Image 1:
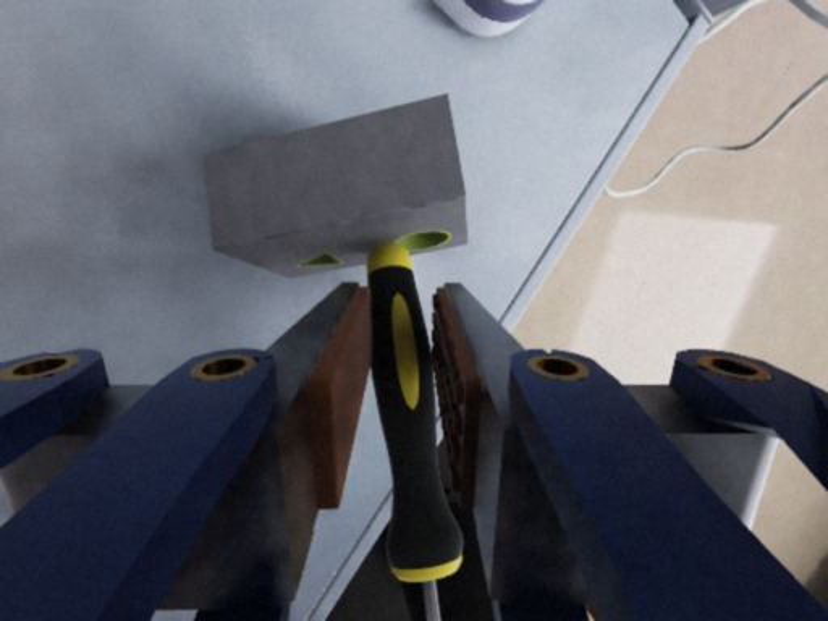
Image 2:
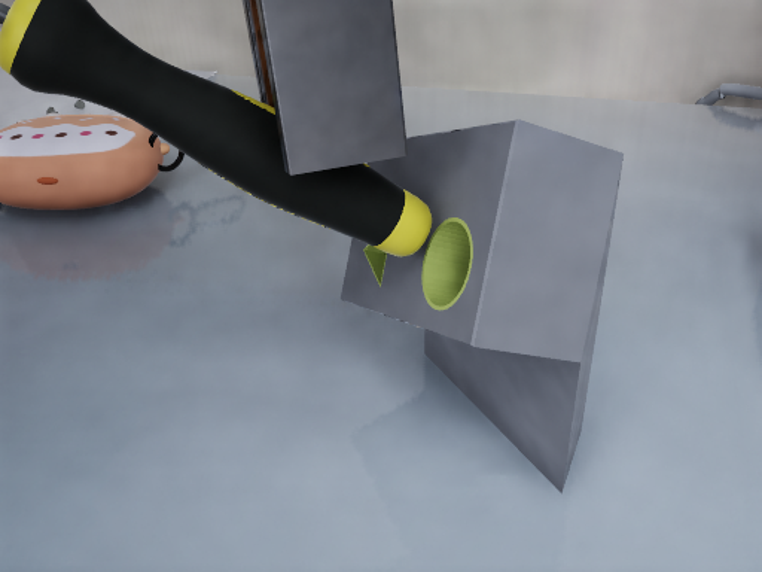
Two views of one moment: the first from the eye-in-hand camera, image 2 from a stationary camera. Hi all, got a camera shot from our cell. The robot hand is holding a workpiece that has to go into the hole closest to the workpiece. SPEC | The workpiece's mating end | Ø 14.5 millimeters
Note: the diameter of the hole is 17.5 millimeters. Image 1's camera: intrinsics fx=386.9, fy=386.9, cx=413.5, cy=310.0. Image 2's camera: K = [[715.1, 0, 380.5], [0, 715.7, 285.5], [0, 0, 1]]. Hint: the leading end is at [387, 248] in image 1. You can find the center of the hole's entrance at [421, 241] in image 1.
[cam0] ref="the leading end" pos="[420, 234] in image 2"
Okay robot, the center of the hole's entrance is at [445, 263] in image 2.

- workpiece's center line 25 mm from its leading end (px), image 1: [396, 326]
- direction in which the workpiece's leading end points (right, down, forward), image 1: [-0.13, -0.93, 0.35]
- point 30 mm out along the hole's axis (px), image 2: [309, 235]
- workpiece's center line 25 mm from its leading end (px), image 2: [322, 182]
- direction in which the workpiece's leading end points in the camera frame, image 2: [0.81, 0.38, 0.45]
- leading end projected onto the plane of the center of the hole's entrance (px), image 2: [427, 236]
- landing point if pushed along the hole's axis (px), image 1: [386, 243]
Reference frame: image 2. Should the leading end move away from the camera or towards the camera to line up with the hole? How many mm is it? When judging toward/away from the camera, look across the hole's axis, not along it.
10.2 mm towards
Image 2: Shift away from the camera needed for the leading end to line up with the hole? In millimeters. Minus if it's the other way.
-10.2
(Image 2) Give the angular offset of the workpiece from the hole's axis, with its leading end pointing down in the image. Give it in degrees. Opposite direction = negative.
13.6
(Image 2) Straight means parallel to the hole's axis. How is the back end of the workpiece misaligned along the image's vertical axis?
Tilted up
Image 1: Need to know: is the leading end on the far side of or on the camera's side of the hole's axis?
camera's side
